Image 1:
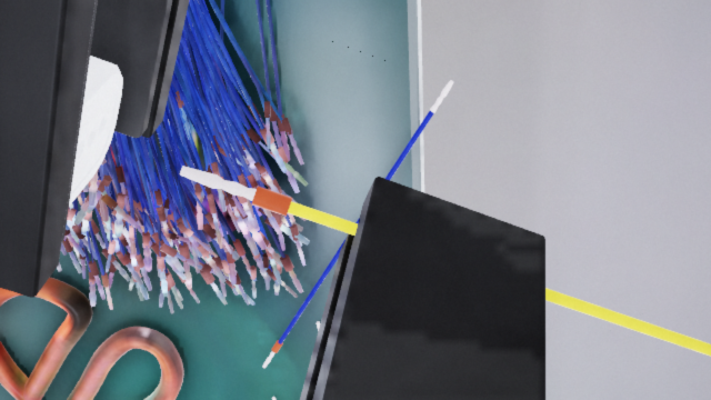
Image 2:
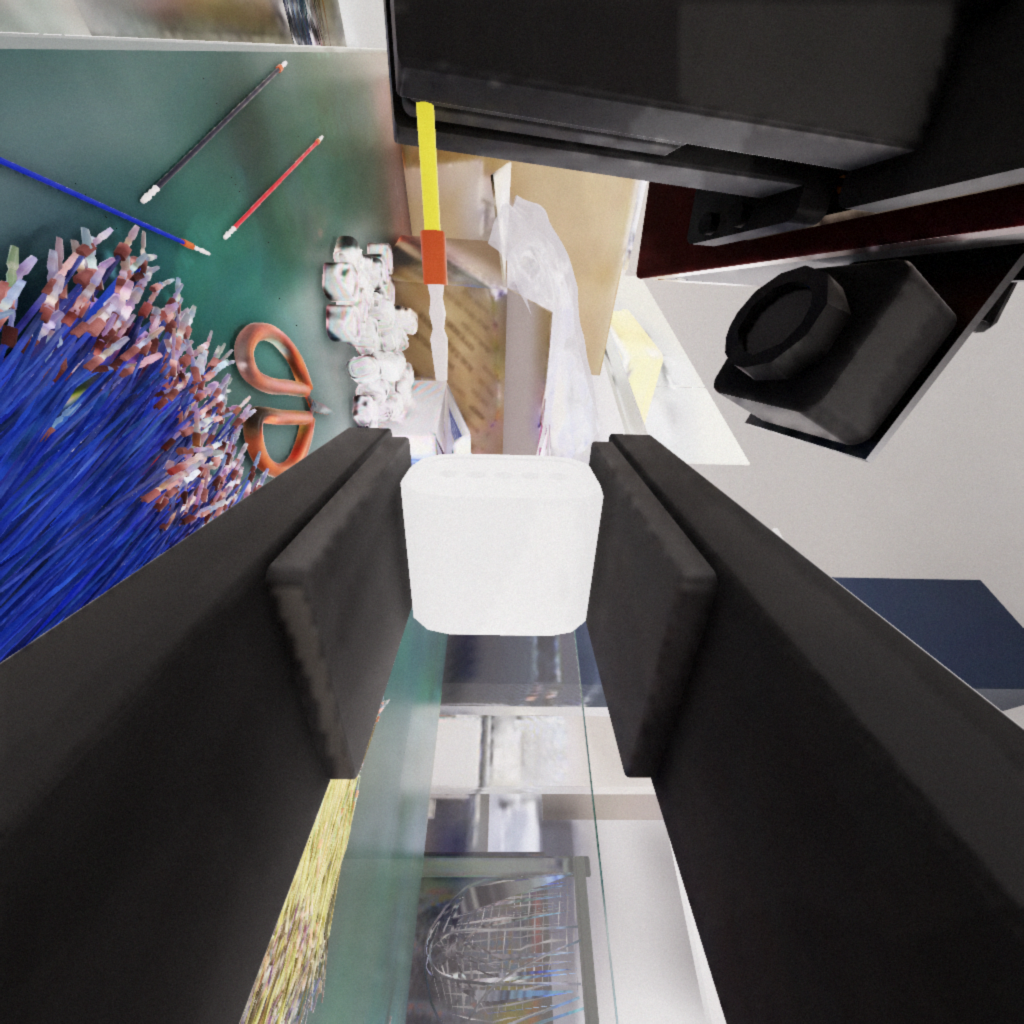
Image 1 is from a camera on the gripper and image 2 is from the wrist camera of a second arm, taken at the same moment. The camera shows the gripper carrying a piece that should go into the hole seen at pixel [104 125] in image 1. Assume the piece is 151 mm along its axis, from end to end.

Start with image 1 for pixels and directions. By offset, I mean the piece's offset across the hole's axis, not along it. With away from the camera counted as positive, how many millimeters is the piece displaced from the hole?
3.0 mm
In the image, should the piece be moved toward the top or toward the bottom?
Top
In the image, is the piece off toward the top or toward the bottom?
Bottom
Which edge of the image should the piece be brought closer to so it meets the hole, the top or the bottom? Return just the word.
top
